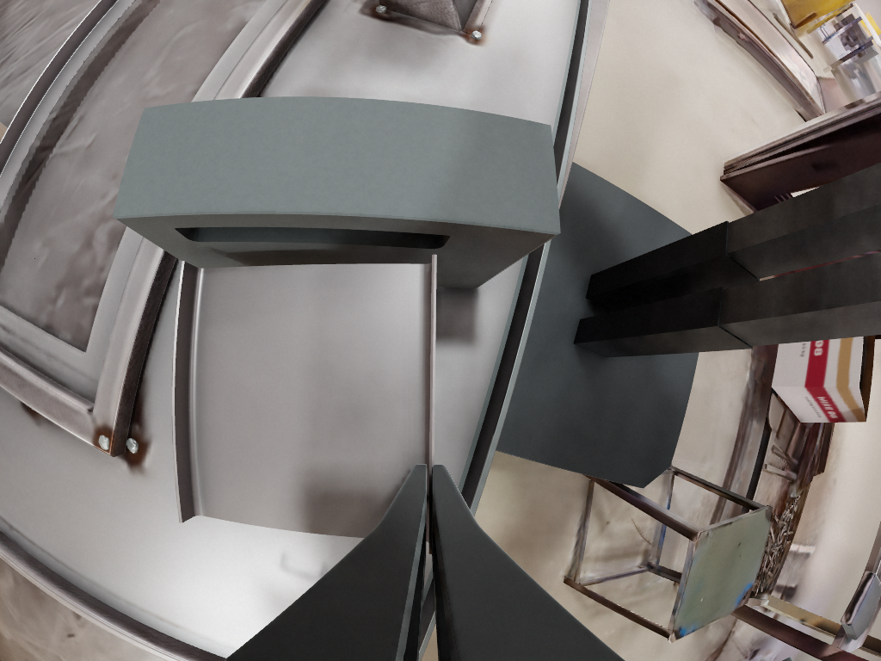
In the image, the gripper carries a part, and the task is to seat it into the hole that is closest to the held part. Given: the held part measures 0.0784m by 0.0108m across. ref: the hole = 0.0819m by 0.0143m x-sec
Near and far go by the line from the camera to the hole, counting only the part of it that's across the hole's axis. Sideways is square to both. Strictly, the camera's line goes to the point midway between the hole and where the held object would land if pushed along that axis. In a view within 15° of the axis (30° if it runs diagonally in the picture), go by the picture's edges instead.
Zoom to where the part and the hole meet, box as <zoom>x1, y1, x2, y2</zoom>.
<zoom>100, 90, 540, 530</zoom>
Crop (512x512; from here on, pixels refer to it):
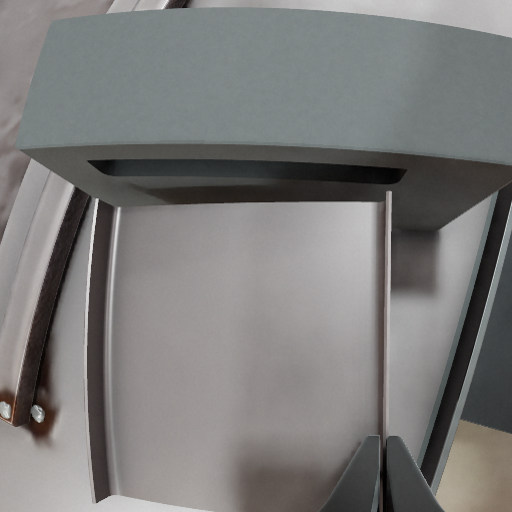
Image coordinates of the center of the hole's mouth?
(242, 169)
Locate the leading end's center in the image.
(233, 198)
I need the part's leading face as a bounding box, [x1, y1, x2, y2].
[95, 190, 391, 208]
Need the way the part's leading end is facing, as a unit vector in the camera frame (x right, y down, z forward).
[0.01, -0.99, 0.11]
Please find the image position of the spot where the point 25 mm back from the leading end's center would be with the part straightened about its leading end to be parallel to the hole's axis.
(227, 299)
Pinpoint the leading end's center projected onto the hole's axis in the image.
(239, 198)
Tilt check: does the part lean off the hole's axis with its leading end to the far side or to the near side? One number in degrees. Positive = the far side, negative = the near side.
1
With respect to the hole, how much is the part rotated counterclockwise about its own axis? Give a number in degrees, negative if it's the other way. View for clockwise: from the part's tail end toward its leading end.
10
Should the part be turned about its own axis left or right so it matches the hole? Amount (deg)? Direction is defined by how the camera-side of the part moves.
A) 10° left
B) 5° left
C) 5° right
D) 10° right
D
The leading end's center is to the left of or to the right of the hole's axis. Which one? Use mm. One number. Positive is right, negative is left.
-1.6
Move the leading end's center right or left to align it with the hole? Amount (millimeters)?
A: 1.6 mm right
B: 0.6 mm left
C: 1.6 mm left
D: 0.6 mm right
A
